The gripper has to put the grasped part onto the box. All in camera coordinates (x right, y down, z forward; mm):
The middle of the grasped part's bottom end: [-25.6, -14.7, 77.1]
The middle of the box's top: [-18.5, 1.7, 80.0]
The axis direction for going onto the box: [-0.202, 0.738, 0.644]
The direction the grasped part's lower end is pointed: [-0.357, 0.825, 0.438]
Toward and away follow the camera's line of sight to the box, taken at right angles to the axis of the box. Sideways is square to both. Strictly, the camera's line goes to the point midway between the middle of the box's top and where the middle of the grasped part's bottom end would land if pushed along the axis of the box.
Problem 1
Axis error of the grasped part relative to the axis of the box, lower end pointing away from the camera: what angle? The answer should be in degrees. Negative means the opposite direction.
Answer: -10
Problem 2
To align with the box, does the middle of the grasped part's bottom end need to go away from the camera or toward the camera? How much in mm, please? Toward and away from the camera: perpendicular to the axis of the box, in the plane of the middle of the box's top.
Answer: Toward, 10.3 mm
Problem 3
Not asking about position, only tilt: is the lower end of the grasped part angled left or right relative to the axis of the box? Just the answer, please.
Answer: Left
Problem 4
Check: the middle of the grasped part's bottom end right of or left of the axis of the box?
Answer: Left
